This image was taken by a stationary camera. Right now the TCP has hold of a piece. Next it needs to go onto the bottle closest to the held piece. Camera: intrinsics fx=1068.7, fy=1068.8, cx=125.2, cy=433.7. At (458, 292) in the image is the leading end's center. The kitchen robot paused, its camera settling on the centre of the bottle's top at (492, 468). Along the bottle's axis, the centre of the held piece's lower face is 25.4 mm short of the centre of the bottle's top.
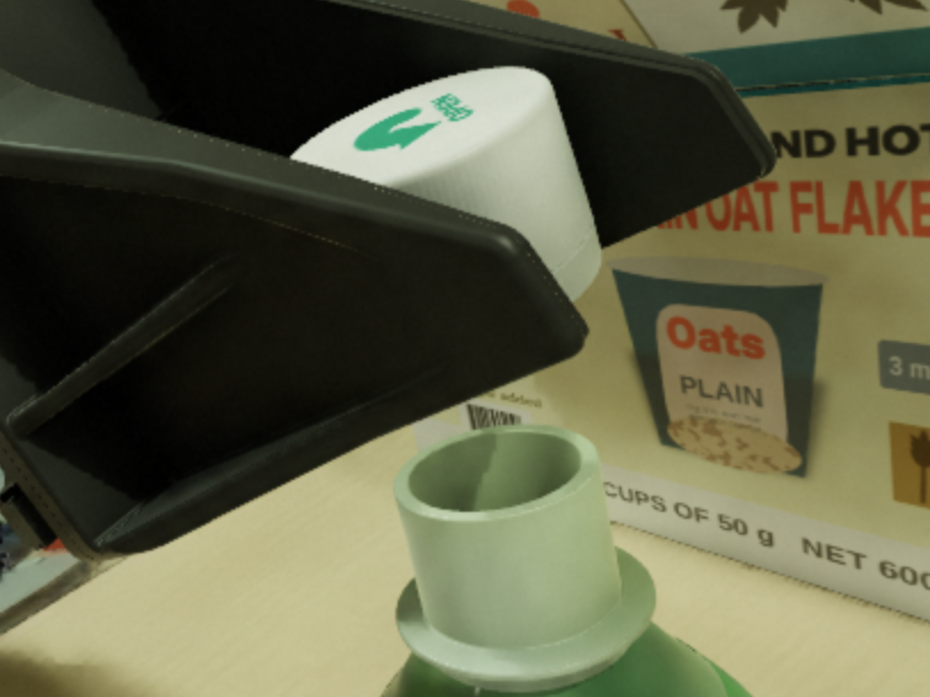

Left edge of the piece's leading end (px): (328, 332)
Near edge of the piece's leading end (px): (473, 355)
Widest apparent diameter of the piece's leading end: 285 px
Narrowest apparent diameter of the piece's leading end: 116 px
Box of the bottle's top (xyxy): [393, 422, 598, 519]
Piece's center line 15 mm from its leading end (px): (420, 174)
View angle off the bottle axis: 63°
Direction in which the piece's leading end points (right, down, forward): [0.41, 0.80, 0.43]
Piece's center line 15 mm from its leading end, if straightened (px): (431, 165)
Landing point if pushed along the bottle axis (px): (498, 484)

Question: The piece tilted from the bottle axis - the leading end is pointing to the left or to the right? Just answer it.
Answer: Right

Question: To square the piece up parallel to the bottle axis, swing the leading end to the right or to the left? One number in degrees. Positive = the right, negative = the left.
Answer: -5

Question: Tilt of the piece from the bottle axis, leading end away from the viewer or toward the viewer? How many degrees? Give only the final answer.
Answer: Away, 7°

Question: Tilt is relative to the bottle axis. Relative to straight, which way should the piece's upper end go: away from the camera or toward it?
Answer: Its upper end should go away from the camera.

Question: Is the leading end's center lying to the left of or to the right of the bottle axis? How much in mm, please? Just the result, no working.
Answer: Right, 0.4 mm

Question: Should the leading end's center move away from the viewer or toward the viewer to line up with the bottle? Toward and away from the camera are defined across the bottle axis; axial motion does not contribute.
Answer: Away

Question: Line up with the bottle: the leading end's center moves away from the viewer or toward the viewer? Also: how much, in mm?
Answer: Away, 4.5 mm
